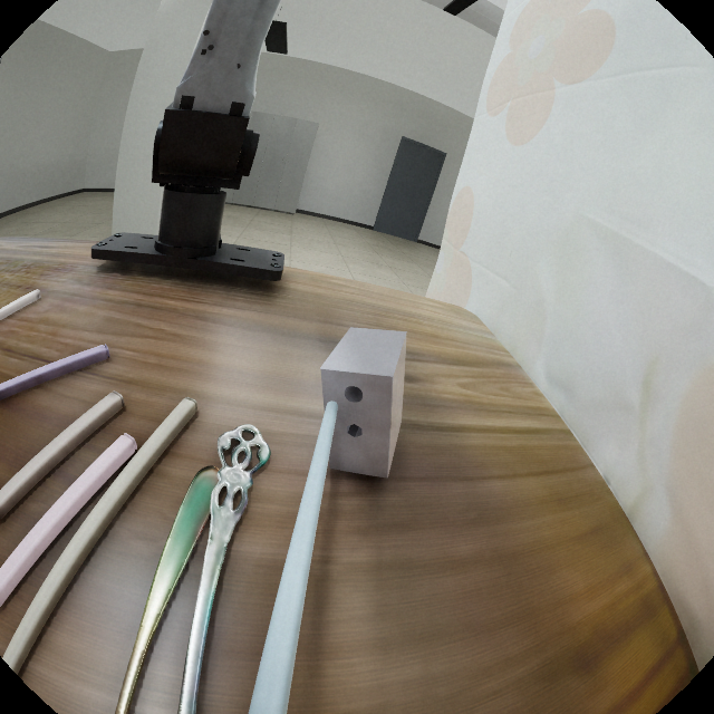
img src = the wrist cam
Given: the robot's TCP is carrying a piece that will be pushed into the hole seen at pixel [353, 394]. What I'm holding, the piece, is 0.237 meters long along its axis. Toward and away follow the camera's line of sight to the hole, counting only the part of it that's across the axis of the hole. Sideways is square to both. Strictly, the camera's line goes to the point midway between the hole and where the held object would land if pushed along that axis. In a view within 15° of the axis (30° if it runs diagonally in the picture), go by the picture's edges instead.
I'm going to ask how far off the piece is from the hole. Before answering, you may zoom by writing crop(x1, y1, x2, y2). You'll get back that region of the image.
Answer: crop(270, 370, 390, 490)
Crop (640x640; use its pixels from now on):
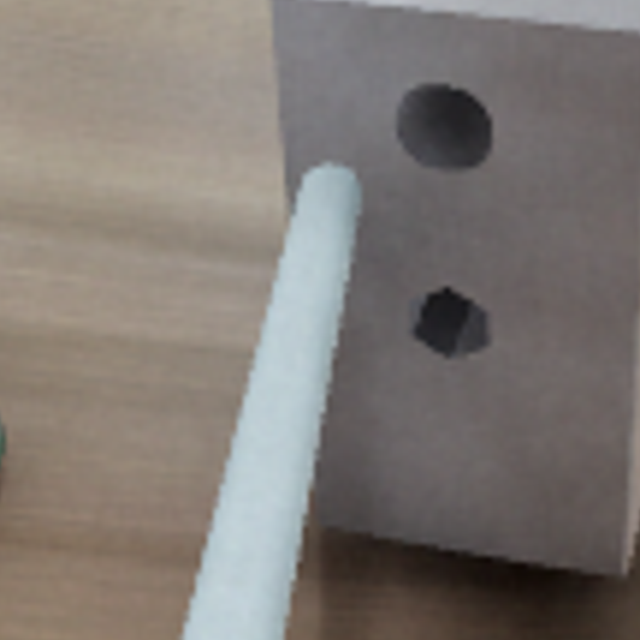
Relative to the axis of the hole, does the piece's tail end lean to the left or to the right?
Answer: right
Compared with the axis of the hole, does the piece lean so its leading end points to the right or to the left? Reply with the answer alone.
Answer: left
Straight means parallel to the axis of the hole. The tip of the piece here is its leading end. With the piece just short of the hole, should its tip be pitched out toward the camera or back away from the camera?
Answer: Out toward the camera
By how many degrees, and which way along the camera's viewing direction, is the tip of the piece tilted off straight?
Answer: 6° away from the camera
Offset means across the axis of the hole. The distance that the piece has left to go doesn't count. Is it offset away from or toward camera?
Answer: Away
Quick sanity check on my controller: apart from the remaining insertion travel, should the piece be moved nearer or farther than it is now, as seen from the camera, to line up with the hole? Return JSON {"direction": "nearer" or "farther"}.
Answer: {"direction": "nearer"}
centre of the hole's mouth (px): x=443, y=128
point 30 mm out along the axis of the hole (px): x=305, y=414
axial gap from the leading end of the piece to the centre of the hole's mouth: 5 mm
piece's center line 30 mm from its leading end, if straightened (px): x=168, y=480
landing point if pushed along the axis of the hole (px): x=353, y=147
